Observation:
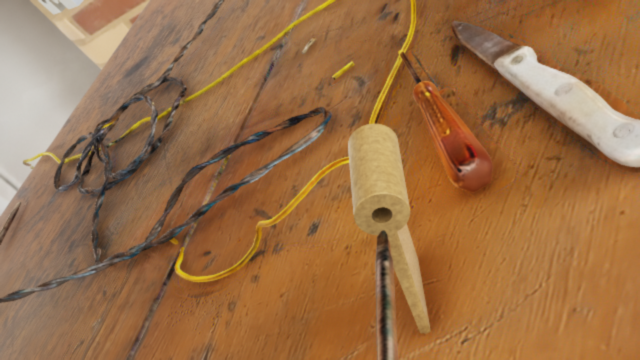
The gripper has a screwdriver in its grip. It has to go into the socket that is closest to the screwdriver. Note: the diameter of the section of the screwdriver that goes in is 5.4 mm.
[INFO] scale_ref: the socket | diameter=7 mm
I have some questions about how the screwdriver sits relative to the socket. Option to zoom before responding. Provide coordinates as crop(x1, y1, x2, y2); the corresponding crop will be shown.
crop(340, 190, 450, 300)
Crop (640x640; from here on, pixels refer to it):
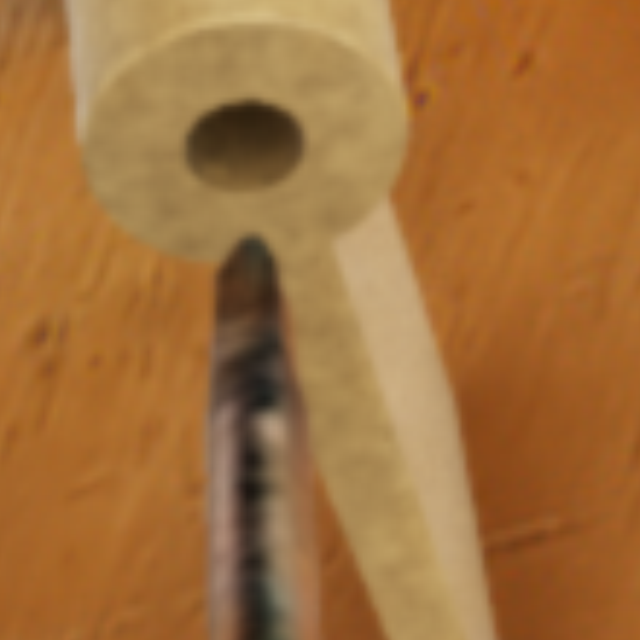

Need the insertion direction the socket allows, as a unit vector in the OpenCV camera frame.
[-0.02, -0.63, 0.78]

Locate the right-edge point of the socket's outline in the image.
[306, 139]

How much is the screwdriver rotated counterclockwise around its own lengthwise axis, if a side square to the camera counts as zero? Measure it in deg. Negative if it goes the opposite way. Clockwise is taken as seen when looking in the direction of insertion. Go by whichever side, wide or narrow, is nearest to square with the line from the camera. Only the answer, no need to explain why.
14

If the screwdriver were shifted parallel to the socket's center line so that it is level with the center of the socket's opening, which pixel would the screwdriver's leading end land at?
[239, 146]

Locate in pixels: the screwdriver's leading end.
[251, 240]

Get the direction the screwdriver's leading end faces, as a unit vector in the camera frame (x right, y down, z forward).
[0.06, -0.49, 0.87]

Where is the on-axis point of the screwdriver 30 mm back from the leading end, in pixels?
[263, 573]

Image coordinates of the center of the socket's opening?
[244, 146]

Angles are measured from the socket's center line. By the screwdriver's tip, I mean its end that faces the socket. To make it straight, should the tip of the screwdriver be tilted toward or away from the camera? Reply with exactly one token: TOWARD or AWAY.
TOWARD

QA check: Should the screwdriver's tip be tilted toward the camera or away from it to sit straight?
The tip should be tilted 10° toward the camera.
